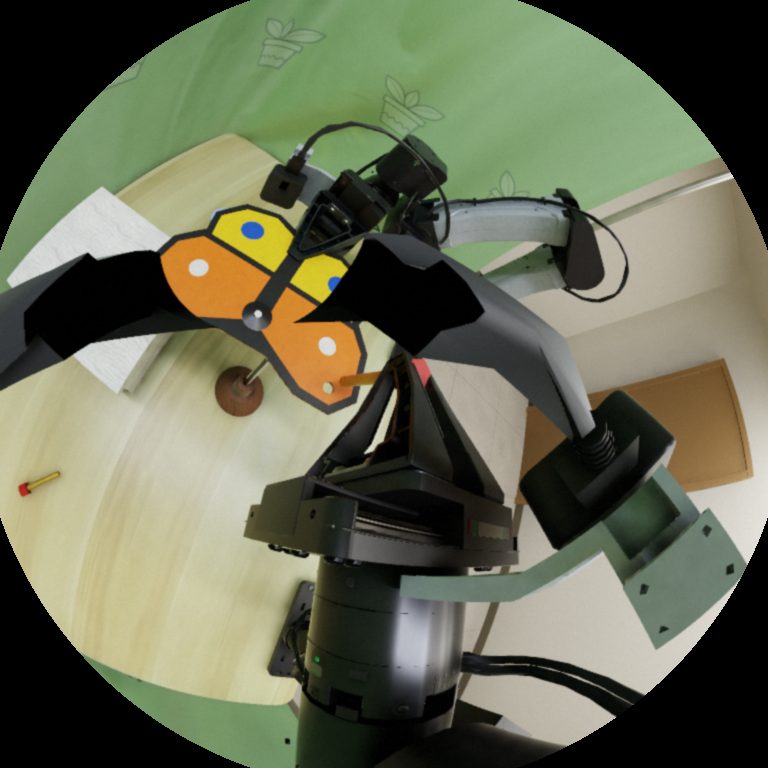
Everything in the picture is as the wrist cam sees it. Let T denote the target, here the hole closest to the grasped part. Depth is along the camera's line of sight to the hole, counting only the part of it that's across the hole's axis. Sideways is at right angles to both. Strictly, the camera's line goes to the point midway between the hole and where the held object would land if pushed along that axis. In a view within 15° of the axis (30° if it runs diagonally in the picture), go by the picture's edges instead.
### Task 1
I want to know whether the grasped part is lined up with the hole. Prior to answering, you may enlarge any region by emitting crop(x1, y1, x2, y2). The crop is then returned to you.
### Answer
crop(290, 330, 390, 430)
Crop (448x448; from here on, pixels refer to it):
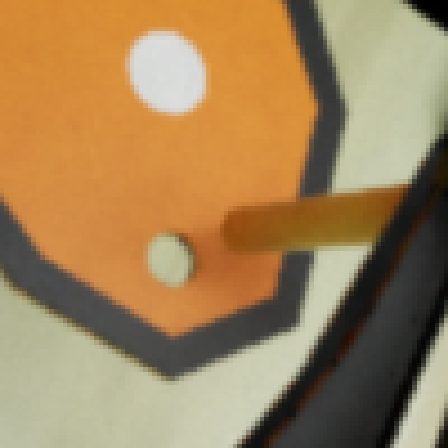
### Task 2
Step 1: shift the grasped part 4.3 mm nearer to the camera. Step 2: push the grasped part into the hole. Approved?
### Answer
No. Tilt the grasped part's tail end 8 deg toward the top of the picture and 5 deg further from the camera, pivoting on its leading end. Then make that move, and slide it straight in.
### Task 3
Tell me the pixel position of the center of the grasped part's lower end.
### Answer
(237, 231)
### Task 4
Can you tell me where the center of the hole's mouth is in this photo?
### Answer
(172, 258)
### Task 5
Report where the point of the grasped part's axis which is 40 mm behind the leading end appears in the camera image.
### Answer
(373, 216)
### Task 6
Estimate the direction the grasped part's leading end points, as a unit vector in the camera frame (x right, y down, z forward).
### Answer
[-0.60, 0.05, 0.80]
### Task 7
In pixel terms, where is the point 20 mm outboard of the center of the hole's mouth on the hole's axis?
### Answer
(227, 233)
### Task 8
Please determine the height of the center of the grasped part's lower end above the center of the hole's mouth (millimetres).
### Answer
16.4 mm
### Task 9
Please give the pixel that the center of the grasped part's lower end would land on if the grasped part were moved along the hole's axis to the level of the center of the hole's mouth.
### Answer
(192, 251)
